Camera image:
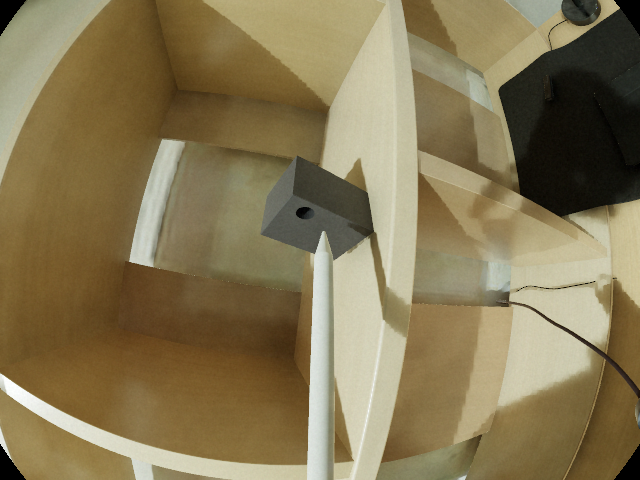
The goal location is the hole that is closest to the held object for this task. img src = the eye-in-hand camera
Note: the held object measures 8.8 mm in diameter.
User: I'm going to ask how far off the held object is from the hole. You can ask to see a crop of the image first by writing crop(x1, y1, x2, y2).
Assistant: crop(260, 190, 370, 300)
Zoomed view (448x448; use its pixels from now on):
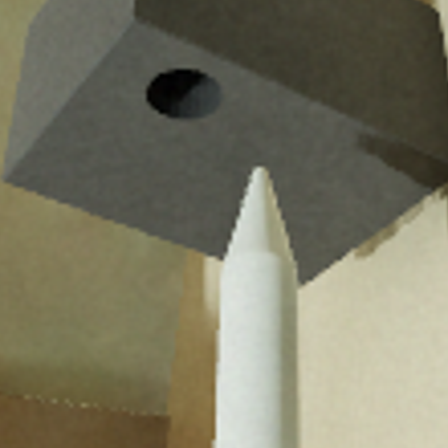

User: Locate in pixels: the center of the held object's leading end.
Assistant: (260, 170)

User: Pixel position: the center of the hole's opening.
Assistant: (184, 95)

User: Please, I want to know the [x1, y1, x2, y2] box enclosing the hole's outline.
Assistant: [146, 69, 223, 120]

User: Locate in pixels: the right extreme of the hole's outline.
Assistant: (223, 96)

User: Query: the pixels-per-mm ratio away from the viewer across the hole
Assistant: 4.8

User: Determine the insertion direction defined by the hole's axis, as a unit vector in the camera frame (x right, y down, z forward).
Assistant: [0.00, -0.82, 0.58]

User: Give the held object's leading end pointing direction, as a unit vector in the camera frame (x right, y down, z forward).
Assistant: [0.02, -0.74, 0.67]

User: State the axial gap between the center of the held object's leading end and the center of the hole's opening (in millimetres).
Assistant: 13.9 mm

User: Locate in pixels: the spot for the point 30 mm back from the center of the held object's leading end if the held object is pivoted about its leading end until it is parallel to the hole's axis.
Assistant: (261, 384)

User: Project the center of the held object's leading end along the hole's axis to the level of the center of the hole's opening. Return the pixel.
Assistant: (259, 87)

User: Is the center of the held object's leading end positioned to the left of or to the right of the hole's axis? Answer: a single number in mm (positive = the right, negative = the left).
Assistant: 10.2

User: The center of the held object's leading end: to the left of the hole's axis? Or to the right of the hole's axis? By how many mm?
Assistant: right, 10.2 mm

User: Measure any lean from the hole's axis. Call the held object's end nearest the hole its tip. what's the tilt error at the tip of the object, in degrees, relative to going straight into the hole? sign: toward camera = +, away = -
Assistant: -7°

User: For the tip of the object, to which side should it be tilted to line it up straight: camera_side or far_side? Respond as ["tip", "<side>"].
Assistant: ["tip", "camera_side"]

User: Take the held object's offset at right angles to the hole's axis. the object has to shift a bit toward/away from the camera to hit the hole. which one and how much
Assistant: away, 1.8 mm

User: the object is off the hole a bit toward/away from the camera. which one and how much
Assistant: toward, 1.8 mm
